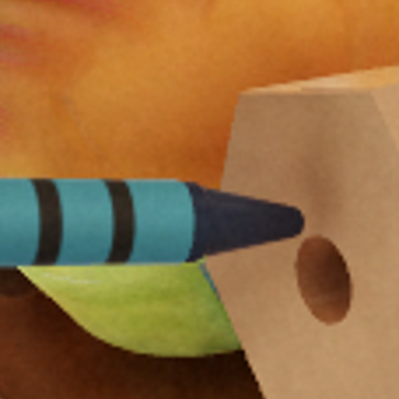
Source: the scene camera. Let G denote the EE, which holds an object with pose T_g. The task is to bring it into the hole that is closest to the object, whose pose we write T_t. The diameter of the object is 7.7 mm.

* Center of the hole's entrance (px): [323, 280]
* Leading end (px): [301, 222]
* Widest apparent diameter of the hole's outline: 92 px
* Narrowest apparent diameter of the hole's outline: 53 px
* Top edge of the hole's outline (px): [311, 235]
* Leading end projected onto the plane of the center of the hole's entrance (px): [319, 217]
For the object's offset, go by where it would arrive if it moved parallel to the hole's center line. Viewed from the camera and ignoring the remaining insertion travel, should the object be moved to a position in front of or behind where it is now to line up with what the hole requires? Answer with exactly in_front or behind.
behind
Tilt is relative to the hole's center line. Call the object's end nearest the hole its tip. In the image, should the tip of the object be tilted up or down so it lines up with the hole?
up
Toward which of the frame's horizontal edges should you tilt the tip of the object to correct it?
Toward the top edge
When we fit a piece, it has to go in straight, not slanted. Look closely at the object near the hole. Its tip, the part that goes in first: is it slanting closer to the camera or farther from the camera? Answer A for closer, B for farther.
A
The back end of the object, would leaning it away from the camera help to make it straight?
No
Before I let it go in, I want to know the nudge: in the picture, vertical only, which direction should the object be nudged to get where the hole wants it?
Down
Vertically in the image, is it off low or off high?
High
